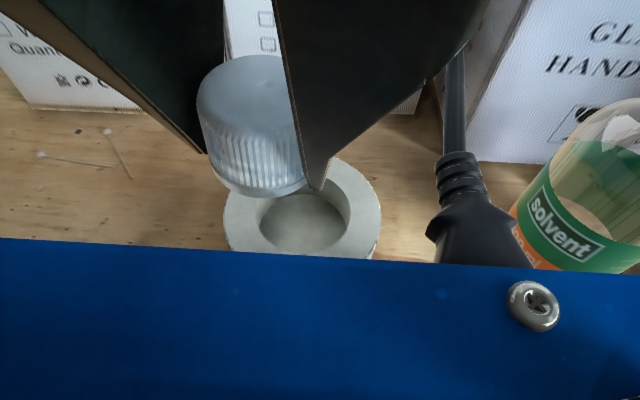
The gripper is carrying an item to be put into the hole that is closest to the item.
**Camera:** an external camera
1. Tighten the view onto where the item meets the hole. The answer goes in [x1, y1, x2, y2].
[140, 50, 420, 330]
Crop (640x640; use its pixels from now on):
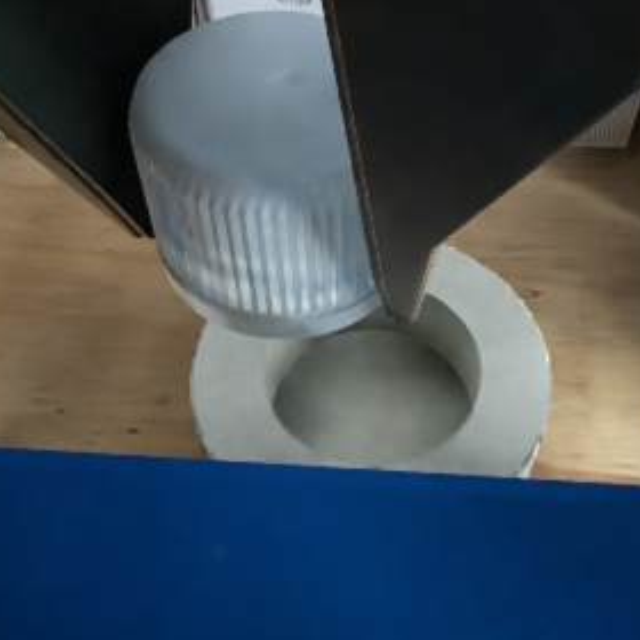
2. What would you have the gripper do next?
Move the item 10.9 mm right and 2.1 mm closer to the camera. Then guide it straight in.
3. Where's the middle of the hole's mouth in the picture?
(372, 366)
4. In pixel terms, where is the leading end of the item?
(288, 238)
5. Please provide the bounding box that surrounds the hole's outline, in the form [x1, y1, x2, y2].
[262, 280, 481, 464]
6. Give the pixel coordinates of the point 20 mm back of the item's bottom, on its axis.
(276, 117)
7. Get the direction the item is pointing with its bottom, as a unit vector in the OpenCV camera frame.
[-0.05, 0.57, 0.82]
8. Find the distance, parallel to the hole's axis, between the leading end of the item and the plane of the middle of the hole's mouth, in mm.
28.7 mm
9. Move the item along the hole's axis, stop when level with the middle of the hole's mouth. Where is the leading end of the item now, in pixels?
(301, 358)
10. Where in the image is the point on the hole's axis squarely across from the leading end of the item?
(373, 247)
